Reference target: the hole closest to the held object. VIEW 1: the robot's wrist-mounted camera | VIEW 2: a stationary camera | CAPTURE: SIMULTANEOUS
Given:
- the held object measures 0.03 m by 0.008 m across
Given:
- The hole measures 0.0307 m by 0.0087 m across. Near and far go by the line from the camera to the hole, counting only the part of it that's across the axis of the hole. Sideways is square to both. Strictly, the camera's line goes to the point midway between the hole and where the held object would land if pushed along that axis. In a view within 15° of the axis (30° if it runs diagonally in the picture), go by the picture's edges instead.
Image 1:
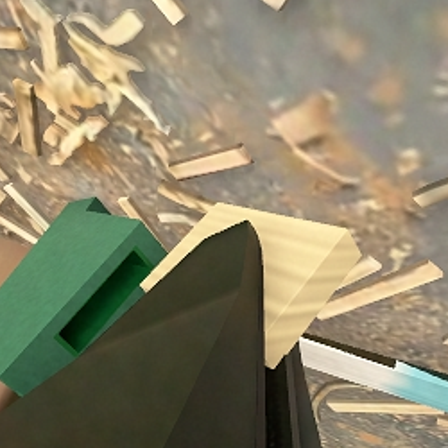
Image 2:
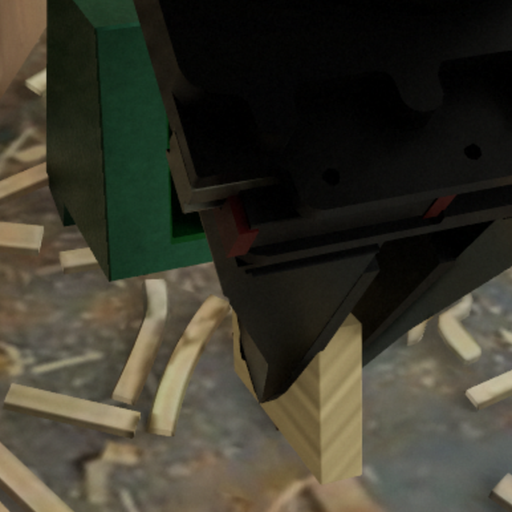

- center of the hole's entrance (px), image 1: (106, 299)
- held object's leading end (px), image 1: (188, 252)
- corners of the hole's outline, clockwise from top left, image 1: (133, 249), (150, 269), (78, 353), (57, 334)
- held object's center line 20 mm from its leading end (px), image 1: (235, 269)
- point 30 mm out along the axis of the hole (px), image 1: (167, 325)
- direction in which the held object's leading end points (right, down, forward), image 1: [-0.59, -0.13, 0.79]
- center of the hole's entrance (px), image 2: (190, 167)
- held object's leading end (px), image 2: (250, 299)
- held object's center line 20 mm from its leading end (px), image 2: (288, 344)
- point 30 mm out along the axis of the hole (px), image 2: (242, 235)
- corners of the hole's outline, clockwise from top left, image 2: (167, 100), (209, 94), (212, 230), (172, 238)
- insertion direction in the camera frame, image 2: [-0.38, -0.43, 0.82]
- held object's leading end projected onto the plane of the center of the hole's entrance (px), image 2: (211, 245)
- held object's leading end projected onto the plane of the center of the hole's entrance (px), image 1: (141, 241)
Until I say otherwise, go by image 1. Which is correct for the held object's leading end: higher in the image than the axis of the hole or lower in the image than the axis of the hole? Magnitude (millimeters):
19 mm higher
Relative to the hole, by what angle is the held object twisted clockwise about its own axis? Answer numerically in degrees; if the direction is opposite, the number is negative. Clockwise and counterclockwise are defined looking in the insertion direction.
0
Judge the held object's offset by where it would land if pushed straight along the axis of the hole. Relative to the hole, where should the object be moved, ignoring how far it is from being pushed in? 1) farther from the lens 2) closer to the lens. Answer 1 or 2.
2
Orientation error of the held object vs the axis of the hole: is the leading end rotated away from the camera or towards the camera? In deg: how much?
2° away
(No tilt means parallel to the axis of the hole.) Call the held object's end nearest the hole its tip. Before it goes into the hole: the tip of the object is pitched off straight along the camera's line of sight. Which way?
Away from the lens
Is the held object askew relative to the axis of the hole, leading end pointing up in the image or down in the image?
up
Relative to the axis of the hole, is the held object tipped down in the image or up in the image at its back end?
down
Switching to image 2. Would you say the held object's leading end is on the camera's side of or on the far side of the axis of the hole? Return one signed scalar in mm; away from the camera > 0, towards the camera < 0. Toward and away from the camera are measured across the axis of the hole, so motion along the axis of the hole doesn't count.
18
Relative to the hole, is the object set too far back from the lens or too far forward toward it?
Too far back from the lens, 18 mm.
